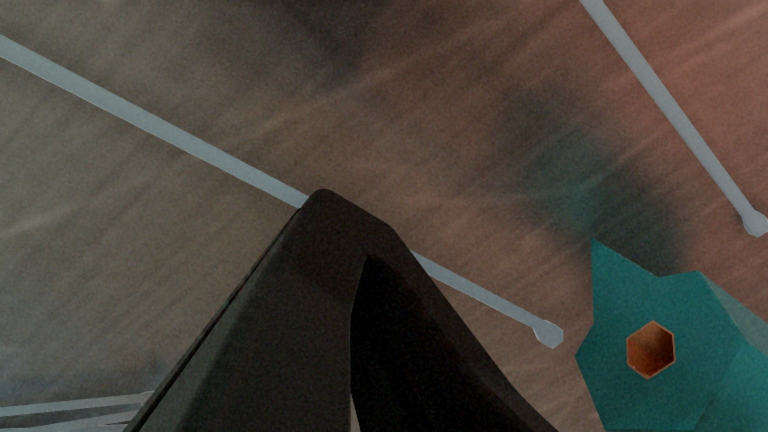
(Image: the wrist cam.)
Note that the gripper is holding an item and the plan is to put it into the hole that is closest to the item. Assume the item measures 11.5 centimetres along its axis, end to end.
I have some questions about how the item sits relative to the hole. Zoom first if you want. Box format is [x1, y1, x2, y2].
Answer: [400, 92, 740, 432]
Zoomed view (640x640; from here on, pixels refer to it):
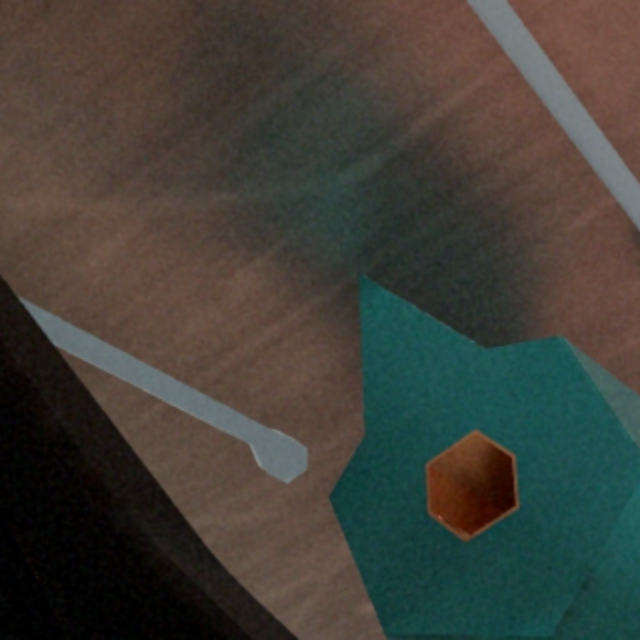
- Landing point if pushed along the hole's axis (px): (319, 477)
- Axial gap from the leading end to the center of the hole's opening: 3.6 mm
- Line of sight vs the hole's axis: 37.8°
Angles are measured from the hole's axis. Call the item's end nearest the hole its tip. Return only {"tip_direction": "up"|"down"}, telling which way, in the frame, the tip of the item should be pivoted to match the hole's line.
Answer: {"tip_direction": "down"}
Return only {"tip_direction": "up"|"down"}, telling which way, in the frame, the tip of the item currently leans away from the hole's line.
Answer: {"tip_direction": "up"}
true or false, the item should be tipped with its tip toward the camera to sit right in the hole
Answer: true
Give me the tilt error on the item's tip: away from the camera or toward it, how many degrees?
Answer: Away from the camera, 3.8°
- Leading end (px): (297, 464)
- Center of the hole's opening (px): (470, 484)
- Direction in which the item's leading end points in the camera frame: [0.75, 0.41, 0.52]
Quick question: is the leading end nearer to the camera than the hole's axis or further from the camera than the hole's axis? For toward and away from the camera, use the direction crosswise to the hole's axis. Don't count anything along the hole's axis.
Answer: Further
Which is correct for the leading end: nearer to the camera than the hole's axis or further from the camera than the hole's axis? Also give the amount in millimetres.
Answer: Further, 15.9 mm
